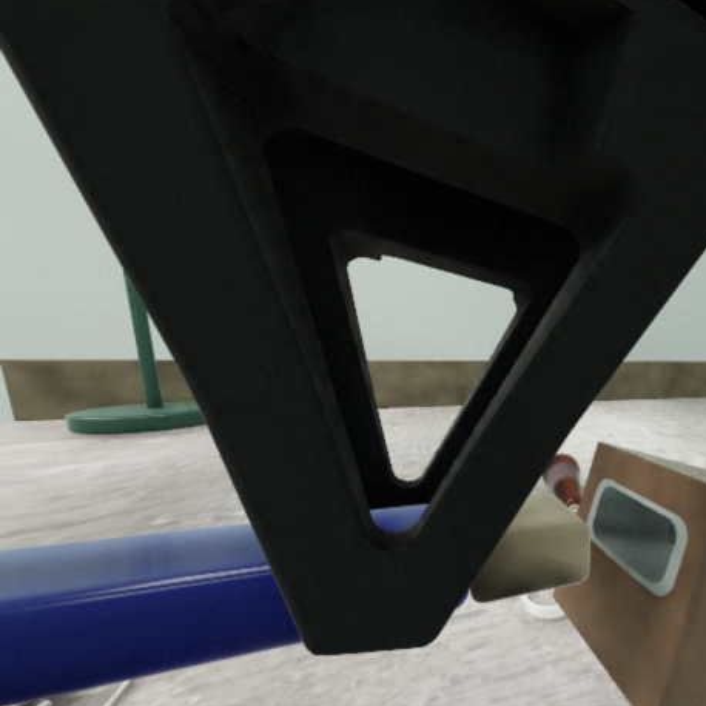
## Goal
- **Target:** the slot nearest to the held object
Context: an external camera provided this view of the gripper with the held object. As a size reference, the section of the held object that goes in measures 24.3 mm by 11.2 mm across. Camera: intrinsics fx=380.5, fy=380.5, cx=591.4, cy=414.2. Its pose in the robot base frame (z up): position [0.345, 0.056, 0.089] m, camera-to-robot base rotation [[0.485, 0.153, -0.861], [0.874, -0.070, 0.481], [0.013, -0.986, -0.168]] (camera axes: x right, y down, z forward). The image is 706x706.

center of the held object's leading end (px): (570, 531)
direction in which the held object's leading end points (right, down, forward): [0.92, -0.02, 0.38]

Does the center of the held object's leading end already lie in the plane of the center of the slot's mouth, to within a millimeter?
no
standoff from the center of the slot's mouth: 11.9 mm
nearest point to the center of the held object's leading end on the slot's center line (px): (579, 523)
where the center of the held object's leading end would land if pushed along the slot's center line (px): (619, 537)
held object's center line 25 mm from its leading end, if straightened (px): (434, 517)

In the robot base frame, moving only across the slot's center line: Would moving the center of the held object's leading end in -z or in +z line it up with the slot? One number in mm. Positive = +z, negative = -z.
2.4

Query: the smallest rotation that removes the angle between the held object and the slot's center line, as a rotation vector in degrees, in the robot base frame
[-17, 2, 7]

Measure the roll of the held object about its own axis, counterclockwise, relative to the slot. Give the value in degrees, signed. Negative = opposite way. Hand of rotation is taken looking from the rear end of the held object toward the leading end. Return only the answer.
4

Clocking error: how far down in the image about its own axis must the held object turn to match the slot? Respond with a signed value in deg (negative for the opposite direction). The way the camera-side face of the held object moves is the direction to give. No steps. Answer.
4

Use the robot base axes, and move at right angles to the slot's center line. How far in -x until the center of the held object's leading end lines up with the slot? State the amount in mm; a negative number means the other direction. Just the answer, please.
-2.0

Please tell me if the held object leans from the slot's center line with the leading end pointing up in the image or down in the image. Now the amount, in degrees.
13° up

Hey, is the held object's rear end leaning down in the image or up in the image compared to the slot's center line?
down

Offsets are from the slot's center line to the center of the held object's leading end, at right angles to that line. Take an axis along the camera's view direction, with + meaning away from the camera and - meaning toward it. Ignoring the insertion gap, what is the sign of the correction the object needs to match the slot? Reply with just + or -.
-

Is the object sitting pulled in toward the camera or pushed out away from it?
Pushed out away from the camera, 2.8 mm.

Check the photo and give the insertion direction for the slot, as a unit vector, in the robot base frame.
[0.00, 0.95, -0.32]

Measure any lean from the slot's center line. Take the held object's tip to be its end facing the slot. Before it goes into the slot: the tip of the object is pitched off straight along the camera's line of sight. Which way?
Toward the lens

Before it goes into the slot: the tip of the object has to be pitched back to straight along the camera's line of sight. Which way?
Away from the lens

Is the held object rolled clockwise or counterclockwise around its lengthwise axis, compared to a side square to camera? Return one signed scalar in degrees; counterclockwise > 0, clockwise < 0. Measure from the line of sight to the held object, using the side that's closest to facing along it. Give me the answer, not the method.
-22

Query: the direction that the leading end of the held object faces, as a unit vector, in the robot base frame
[0.12, 0.99, -0.03]
